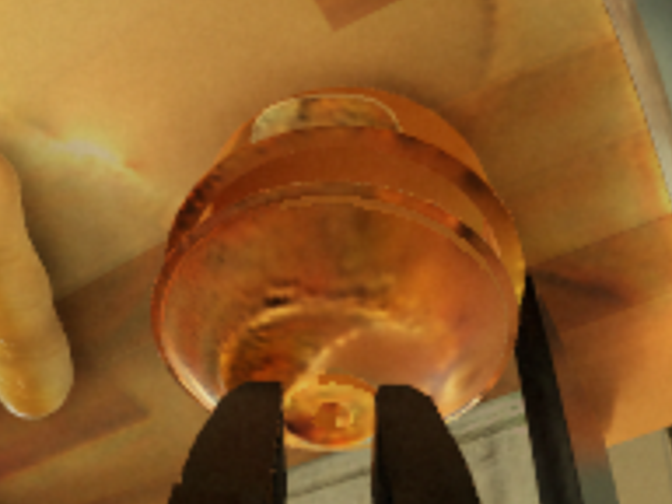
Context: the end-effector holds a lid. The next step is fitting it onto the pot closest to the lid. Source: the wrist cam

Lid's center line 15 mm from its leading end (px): [332, 385]
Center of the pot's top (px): [342, 290]
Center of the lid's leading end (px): [334, 335]
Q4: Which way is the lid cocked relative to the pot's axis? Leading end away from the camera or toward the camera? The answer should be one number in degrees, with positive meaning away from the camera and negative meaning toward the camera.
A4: -4
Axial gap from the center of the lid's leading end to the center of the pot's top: 18.1 mm
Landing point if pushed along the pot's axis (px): [337, 287]
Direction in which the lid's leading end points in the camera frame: [0.01, -0.75, 0.66]
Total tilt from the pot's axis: 4°
